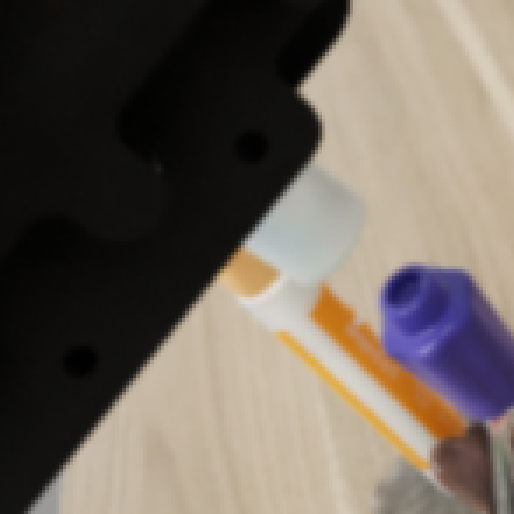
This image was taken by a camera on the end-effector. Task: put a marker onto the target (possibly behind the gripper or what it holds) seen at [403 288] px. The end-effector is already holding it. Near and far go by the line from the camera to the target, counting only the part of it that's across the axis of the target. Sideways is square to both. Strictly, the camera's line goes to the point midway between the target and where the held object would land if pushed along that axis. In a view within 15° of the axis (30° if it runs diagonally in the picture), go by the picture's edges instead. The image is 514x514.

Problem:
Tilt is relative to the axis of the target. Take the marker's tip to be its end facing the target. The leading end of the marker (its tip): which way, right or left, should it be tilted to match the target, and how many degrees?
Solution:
Left, 9.7°
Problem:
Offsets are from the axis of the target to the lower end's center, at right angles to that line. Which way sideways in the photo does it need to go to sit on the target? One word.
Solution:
right
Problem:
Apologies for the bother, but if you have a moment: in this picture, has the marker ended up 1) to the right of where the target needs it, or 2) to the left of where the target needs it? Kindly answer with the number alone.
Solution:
2
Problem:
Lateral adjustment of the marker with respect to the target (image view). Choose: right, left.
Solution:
Right
